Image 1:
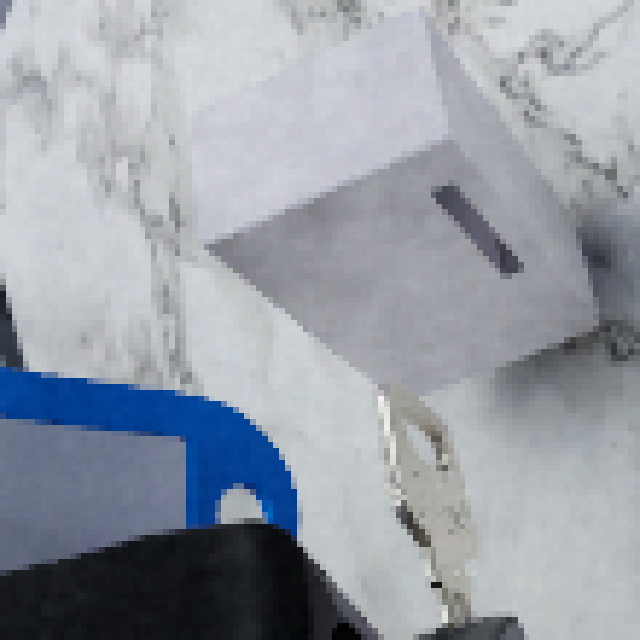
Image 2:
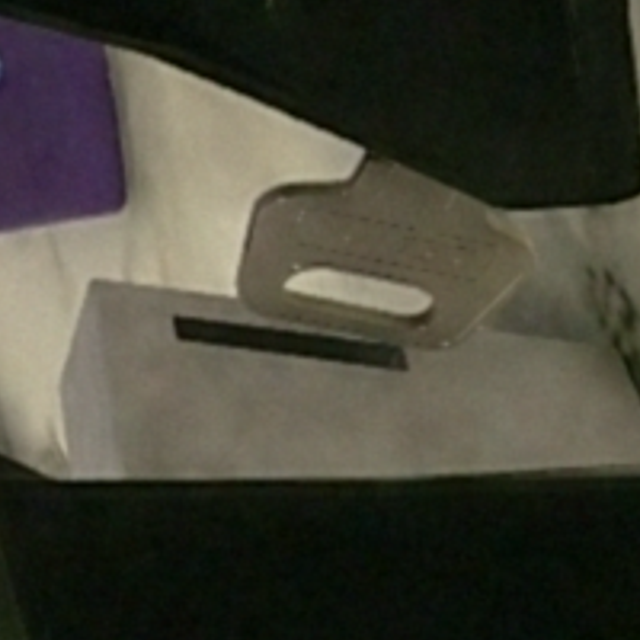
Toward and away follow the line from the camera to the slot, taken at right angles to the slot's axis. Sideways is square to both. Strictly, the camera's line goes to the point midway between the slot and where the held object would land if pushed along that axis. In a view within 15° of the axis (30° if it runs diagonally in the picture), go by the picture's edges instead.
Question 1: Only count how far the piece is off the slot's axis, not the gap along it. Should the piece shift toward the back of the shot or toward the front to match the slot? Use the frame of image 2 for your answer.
Toward the back
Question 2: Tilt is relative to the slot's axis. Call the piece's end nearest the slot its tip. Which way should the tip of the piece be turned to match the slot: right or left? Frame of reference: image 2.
Right
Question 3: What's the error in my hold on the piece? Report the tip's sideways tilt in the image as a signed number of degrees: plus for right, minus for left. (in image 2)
-4°
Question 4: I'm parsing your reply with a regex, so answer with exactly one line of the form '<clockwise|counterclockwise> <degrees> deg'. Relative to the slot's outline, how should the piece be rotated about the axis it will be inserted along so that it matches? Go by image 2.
counterclockwise 3 deg
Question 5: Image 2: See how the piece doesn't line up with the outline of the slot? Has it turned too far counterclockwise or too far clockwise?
clockwise
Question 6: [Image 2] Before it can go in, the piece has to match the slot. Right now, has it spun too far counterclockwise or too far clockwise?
clockwise
